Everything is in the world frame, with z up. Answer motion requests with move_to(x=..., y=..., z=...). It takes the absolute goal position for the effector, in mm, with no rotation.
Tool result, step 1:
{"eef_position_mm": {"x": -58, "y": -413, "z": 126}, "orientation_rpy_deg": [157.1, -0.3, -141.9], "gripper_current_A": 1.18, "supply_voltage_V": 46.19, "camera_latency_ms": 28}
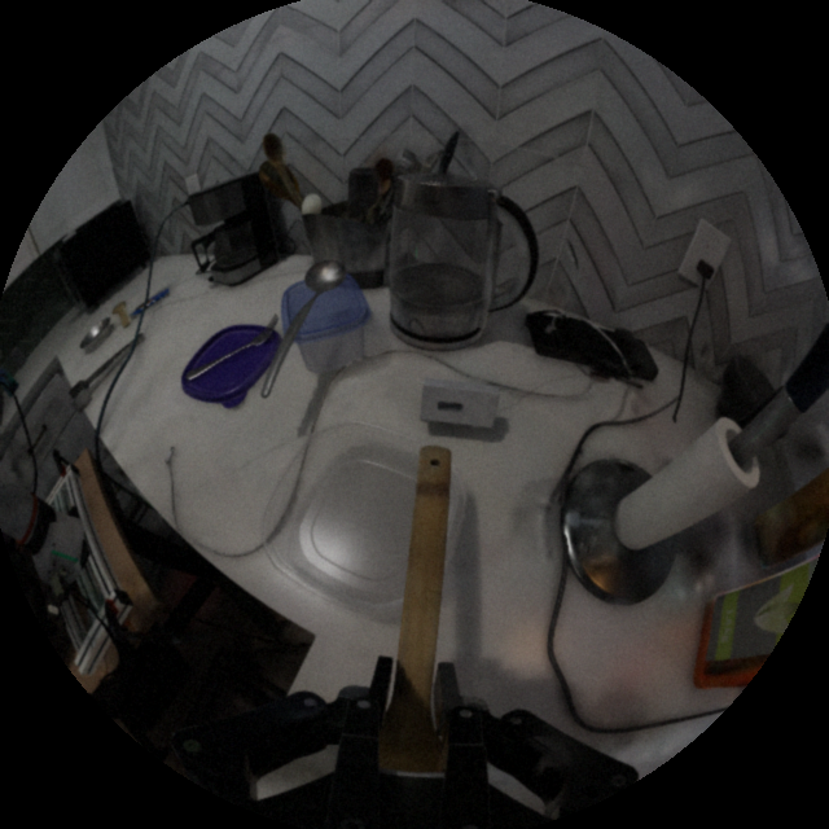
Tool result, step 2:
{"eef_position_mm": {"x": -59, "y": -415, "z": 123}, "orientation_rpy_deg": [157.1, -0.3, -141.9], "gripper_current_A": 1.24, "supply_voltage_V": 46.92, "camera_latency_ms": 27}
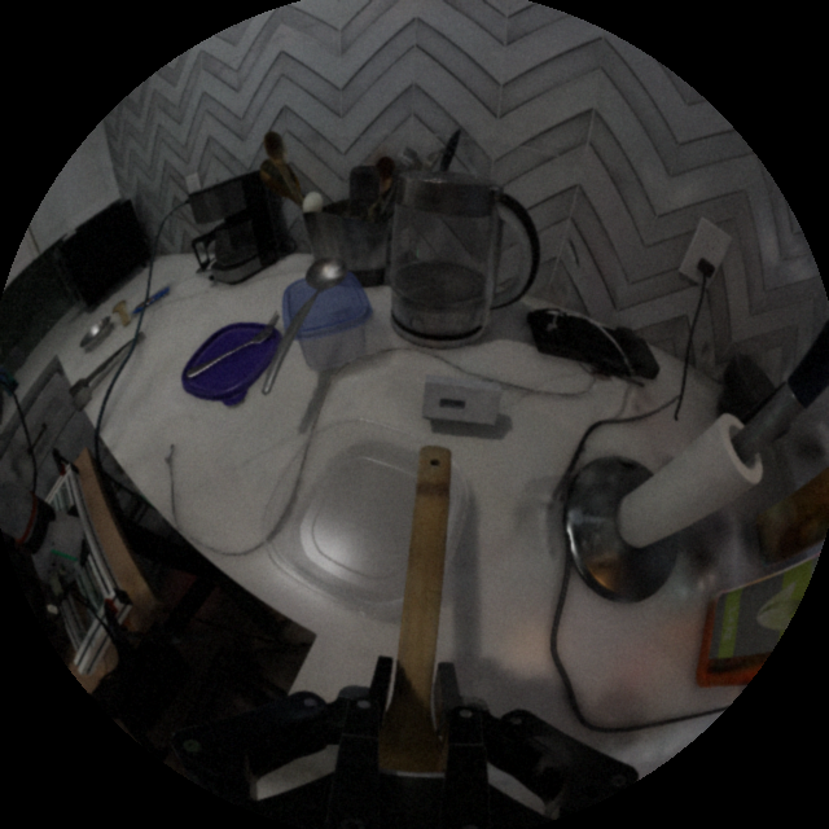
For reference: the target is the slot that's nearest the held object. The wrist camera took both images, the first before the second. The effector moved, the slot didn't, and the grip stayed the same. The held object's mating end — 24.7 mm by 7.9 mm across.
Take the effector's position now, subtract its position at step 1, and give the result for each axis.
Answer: {"x": -1, "y": -2, "z": -3}
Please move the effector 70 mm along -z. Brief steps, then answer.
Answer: Now at {"x": -59, "y": -415, "z": 123}
Move by {"x": 0, "y": 0, "z": -70}
x: -59 + 0 = -59
y: -415 + 0 = -415
z: 123 - 70 = 53
Final answer: move_to(x=-59, y=-415, z=53)
